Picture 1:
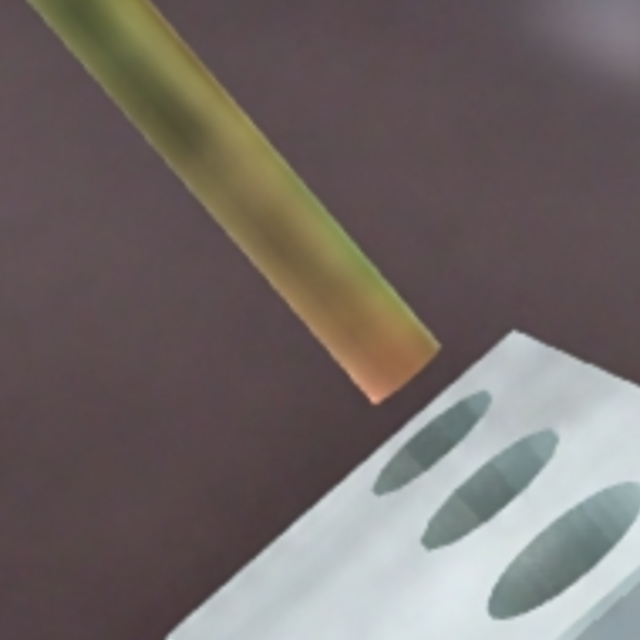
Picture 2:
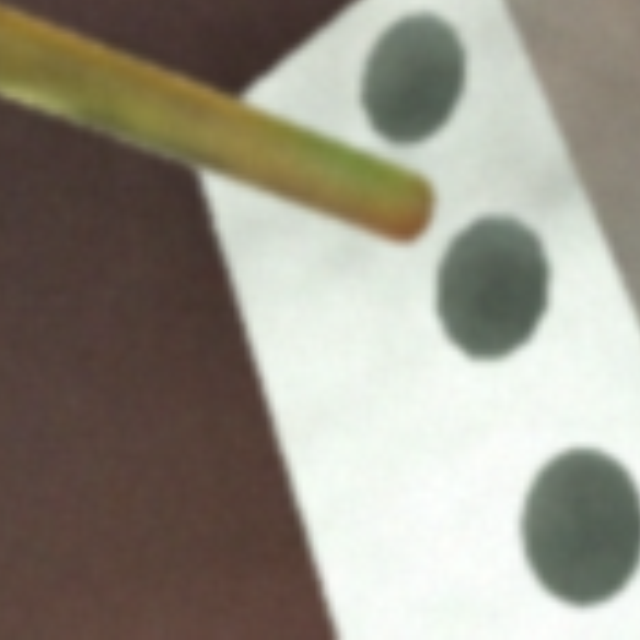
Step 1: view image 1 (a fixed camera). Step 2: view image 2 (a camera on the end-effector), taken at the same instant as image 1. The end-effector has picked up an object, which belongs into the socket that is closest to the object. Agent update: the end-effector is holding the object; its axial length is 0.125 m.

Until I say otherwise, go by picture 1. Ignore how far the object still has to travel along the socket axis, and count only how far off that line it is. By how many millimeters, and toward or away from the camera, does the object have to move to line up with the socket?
5 mm toward the camera.

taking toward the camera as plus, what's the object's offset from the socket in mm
-5 mm

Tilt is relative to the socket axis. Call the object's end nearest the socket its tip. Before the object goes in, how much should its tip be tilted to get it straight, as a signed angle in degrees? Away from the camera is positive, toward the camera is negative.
+4°

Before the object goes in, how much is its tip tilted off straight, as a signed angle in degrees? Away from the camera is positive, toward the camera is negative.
-4°
